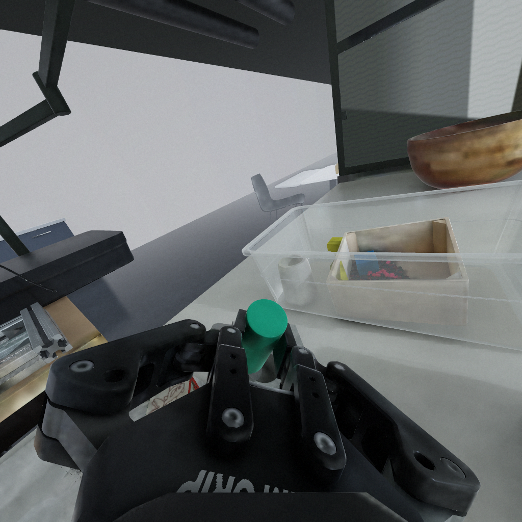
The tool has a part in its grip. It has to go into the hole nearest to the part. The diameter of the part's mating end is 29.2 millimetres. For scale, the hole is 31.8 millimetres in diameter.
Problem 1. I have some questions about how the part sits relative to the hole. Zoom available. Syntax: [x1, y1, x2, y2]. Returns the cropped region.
[170, 240, 330, 400]
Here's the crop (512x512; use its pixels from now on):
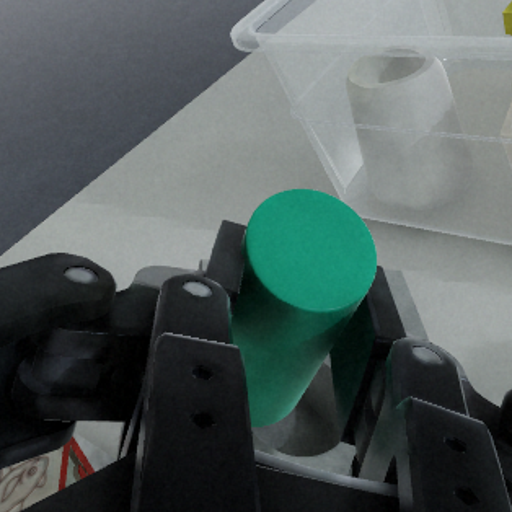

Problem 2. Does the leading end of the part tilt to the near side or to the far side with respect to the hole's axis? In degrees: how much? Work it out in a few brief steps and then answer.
Leading end at x=252, y=369
50 mm back along its center line: x=300, y=274
If it were straight, that would be at x=293, y=223
The difference has a component of 38.8 px to the near side
At about 2.98 px/mm, that's 38.8 / 2.98 = 13.0 mm
Its rear end leans asin(13.0 / 50) = 15° that way, so its leading end points to the far side
=> 15 degrees to the far side

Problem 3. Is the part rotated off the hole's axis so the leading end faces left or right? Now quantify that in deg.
6 degrees left
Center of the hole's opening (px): x=295, y=399
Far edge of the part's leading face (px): x=270, y=321
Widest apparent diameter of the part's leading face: 112 px
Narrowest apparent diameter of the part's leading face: 104 px
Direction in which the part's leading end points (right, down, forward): [-0.25, 0.71, 0.66]
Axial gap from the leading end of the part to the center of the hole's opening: 7.4 mm
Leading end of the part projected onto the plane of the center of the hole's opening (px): x=247, y=387
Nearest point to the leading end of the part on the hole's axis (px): x=301, y=381
